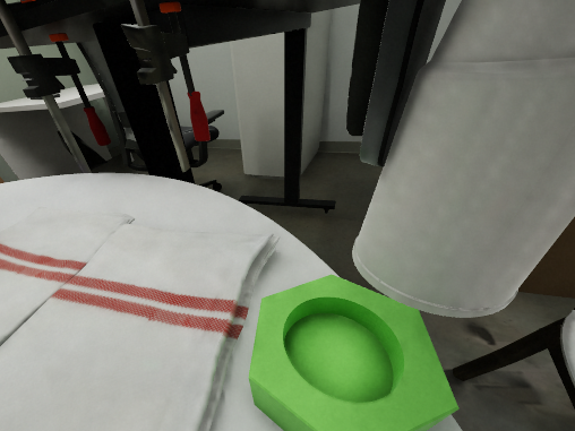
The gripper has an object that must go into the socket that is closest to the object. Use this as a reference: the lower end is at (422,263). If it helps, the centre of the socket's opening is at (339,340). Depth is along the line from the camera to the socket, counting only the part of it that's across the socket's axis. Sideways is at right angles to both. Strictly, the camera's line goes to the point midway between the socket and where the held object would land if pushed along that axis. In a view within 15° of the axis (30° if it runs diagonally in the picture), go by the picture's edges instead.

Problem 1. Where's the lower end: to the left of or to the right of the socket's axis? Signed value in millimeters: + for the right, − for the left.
15.0
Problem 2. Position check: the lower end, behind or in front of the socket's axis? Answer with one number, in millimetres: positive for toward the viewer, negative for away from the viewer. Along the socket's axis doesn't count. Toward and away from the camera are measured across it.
-22.3
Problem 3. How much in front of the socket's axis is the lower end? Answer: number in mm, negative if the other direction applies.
-22.3
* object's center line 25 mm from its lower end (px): (458,194)
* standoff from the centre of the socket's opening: 32.1 mm
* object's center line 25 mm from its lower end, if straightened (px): (459,195)
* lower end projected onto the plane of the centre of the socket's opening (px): (393,318)
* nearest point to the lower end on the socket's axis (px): (355,288)
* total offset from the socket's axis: 26.9 mm
